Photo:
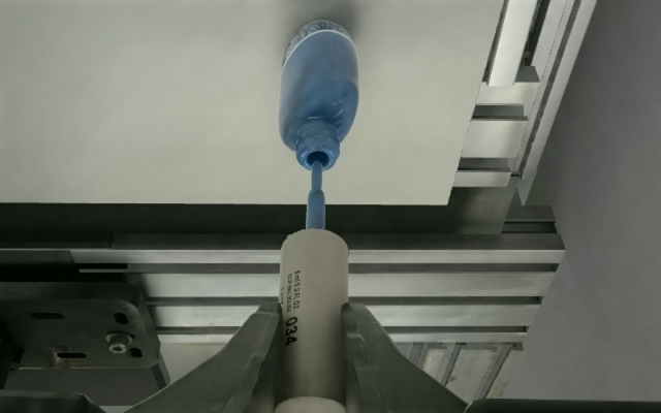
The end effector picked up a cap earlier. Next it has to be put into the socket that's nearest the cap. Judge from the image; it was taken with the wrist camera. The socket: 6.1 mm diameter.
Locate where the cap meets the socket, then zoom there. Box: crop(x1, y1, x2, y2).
crop(240, 140, 380, 280)
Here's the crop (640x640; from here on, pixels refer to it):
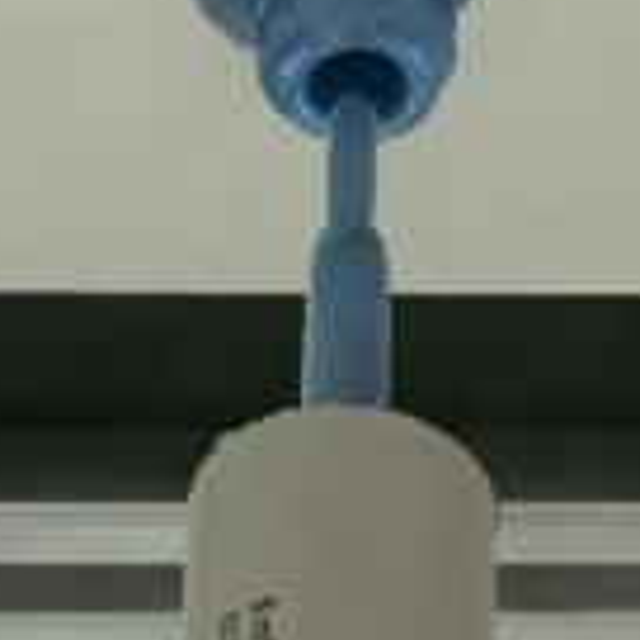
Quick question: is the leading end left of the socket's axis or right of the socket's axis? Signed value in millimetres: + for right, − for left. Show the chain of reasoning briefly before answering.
Leading end at [353, 97], socket at [357, 88]
Gap along the axis ≈ 1.0 mm
Pushed straight in, it lands at [353, 86]
Its miss has a component of 3.5 px left
Scale that way ≈ 15.9 px/mm
Offset = 3.5 / 15.9 = 0.2 mm
So: -0.2
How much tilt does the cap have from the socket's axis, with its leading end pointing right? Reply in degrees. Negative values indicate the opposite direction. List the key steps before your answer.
Leading end at [353, 97]
30 mm back along its center line: [344, 452]
If it were straight, that would be at [352, 477]
The difference has a component of 8.5 px left
At about 17.99 px/mm, that's 8.5 / 17.99 = 0.5 mm
Its tail end leans asin(0.5 / 30) = 1° that way, so its leading end points right
So: 1
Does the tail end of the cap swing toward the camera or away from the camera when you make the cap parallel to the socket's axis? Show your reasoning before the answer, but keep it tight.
If it were straight, the cap would be seen about 44° from end-on
It's seen about 40° from end-on
Its tail end leans 44 - 40 = 4° toward the camera, so its leading end points away from the camera
So: away
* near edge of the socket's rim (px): [357, 51]
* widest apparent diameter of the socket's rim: 98 px
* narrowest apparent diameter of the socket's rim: 71 px
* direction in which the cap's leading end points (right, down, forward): [0.00, -0.70, 0.71]
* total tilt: 4°
